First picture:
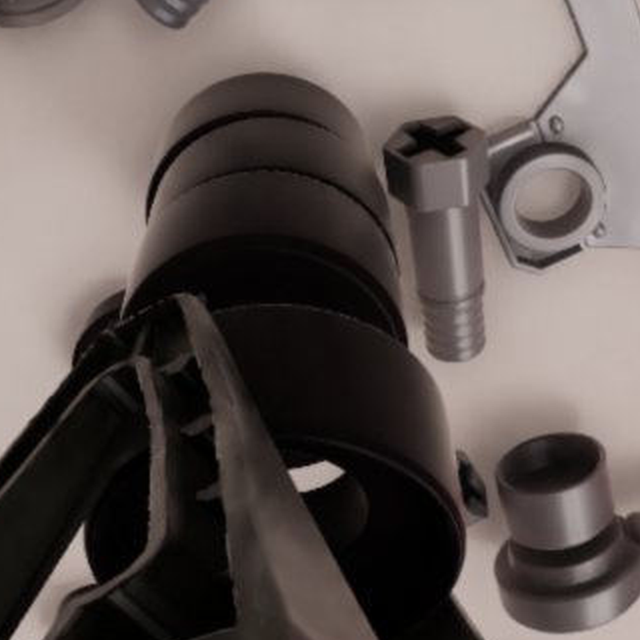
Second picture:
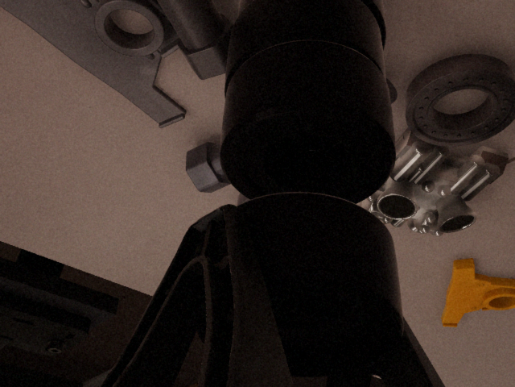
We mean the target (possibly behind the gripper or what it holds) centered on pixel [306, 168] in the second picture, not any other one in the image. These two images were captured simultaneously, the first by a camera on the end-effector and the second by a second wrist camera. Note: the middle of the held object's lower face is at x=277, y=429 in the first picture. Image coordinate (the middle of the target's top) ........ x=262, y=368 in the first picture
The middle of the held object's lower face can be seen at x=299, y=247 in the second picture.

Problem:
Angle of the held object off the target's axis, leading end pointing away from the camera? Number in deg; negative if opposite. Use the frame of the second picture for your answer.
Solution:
4.8
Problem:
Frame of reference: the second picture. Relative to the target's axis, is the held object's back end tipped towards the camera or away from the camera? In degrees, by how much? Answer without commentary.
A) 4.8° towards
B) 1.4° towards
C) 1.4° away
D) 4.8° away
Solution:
A
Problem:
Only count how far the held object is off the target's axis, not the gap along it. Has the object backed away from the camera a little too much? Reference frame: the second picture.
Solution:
Yes
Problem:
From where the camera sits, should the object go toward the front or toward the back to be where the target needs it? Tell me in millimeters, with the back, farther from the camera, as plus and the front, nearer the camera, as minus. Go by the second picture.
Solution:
-5.0 mm
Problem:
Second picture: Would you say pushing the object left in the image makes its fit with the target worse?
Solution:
Yes
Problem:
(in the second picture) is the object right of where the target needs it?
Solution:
no
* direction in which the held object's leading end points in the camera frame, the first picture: [-0.02, -0.45, 0.89]
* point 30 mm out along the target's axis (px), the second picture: x=306, y=274
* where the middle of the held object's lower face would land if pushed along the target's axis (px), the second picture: x=299, y=180
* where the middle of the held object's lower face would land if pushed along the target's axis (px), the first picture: x=279, y=343
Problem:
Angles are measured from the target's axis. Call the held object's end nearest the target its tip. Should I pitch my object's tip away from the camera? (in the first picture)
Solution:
Yes.
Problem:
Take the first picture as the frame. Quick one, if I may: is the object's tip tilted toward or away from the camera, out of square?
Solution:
Toward
